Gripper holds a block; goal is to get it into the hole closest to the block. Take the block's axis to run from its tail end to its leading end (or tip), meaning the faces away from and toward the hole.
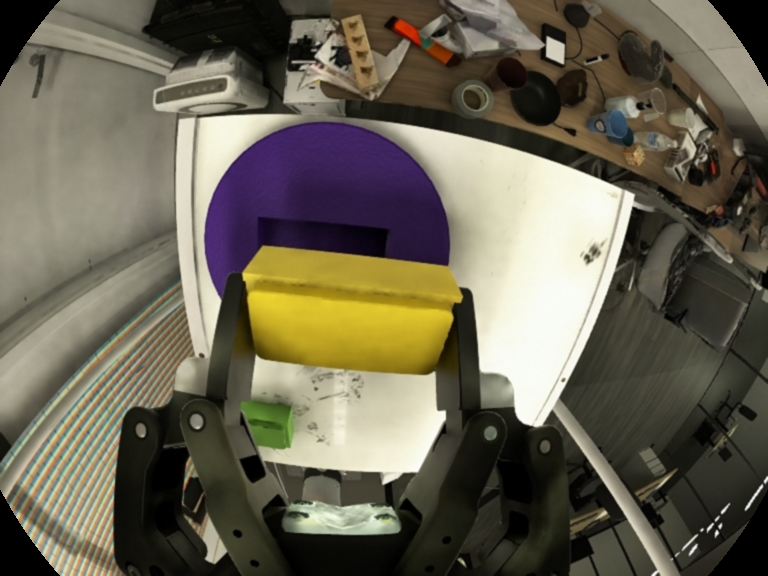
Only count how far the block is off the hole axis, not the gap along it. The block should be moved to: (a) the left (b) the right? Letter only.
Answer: a

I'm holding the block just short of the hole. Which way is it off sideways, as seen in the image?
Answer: Right.

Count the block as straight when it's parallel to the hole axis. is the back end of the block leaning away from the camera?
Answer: yes

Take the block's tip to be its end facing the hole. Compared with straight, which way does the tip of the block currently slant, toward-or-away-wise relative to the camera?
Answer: Toward the camera

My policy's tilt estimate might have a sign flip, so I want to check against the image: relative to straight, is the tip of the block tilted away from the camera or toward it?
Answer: The tip is tilted toward the camera.
